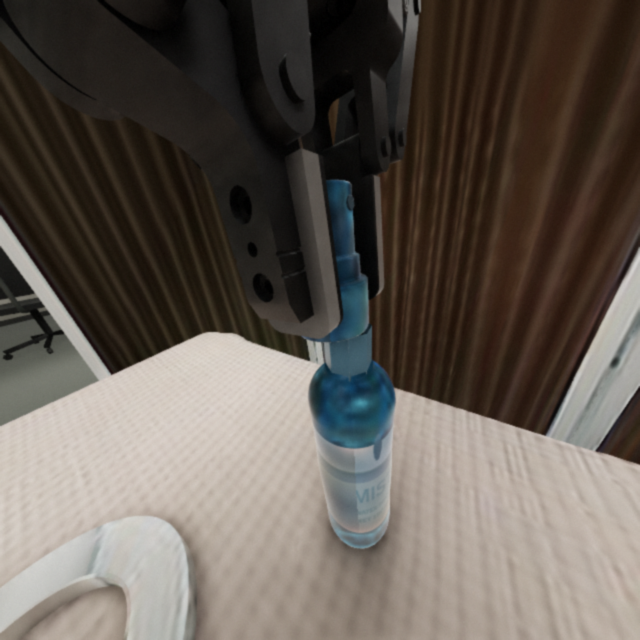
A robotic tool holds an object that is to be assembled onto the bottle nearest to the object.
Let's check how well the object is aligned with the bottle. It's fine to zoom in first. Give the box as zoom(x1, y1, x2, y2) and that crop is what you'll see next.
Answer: zoom(240, 250, 380, 390)
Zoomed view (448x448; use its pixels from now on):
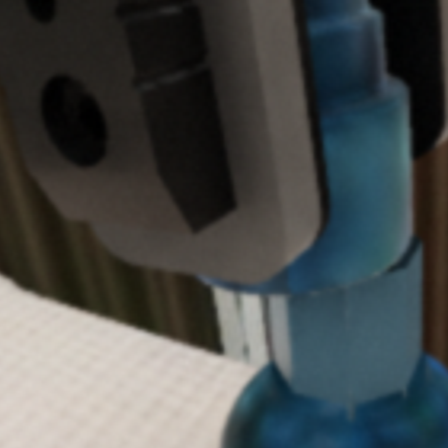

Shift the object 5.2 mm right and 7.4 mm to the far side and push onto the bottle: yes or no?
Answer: Yes. It's already straight, so go ahead.

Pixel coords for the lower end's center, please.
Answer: (295, 244)

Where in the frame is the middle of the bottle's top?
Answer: (341, 242)

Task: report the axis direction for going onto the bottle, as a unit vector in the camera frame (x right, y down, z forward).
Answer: [0.10, 0.91, 0.41]

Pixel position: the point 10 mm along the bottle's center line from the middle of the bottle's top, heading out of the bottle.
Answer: (336, 165)

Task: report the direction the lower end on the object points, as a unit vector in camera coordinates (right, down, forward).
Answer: [0.09, 0.92, 0.39]

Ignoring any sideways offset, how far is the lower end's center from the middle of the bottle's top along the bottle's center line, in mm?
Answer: 3.8 mm

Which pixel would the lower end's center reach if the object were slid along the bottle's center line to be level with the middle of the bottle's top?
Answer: (298, 275)
